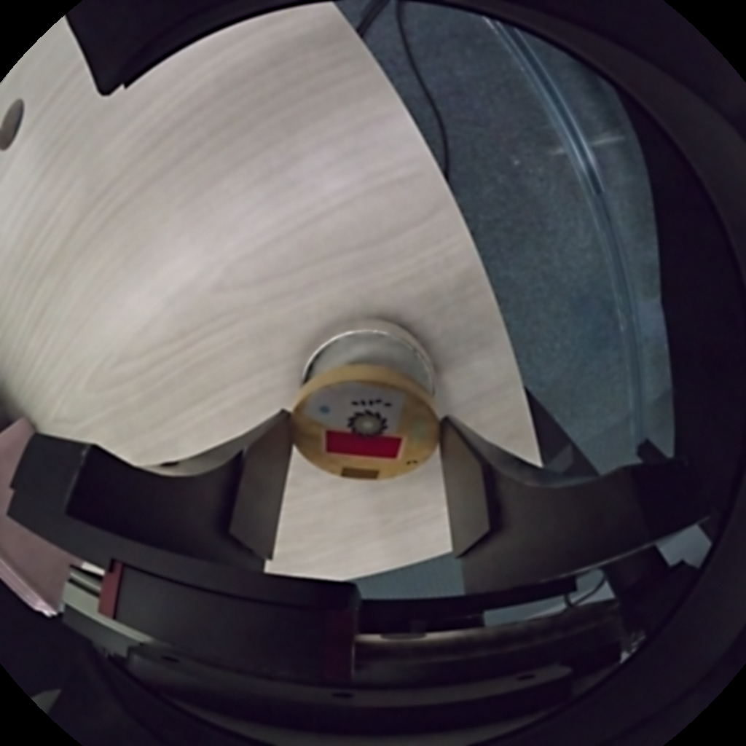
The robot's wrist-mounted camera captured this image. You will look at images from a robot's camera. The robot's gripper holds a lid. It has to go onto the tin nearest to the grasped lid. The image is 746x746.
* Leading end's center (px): (365, 424)
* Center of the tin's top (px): (367, 395)
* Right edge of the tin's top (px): (434, 397)
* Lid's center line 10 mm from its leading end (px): (364, 440)
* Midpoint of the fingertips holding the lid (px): (365, 411)
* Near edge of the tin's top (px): (369, 328)
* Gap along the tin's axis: 10.9 mm
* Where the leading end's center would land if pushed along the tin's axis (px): (365, 412)
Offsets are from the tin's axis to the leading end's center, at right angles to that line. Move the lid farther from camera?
No
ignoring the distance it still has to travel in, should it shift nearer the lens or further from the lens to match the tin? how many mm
nearer the lens, 9.8 mm
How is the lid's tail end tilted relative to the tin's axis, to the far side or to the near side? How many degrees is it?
14° to the far side
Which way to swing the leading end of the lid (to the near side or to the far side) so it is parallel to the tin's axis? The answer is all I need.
Far side
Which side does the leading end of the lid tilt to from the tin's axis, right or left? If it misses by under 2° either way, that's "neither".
neither
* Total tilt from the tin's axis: 14°
